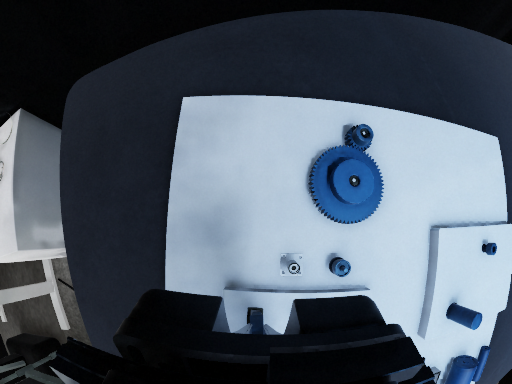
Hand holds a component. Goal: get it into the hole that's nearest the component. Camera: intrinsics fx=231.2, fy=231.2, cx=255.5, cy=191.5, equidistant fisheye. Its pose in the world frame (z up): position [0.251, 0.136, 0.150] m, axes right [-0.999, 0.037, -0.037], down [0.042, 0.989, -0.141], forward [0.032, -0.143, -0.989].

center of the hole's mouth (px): (254, 321)
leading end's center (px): (257, 322)
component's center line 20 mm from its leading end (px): (257, 333)
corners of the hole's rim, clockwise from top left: (250, 309), (260, 310), (259, 332), (249, 331)
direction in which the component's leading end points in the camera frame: [0.02, 0.14, 0.99]
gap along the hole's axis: 1 mm
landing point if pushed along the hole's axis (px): (257, 321)
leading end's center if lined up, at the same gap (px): (254, 321)
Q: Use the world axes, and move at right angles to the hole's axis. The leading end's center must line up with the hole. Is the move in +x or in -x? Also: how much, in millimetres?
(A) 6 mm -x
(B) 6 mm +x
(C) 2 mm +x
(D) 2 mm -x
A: C
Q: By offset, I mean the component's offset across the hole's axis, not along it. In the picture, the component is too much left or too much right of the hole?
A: Too much right
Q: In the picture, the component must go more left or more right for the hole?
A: More left
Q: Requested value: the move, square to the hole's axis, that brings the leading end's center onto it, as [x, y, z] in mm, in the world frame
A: [2.3, -0.4, 0.0]
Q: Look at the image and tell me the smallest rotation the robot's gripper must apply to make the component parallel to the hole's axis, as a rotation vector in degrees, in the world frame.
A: [0, 1, 0]
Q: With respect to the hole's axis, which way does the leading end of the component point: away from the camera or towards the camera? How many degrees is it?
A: 0°
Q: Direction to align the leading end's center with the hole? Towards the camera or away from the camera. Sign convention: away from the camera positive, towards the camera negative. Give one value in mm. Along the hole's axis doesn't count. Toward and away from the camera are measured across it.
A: 0
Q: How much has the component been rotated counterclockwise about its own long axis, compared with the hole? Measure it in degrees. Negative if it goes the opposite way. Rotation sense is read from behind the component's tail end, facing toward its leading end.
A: 7
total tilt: 1°
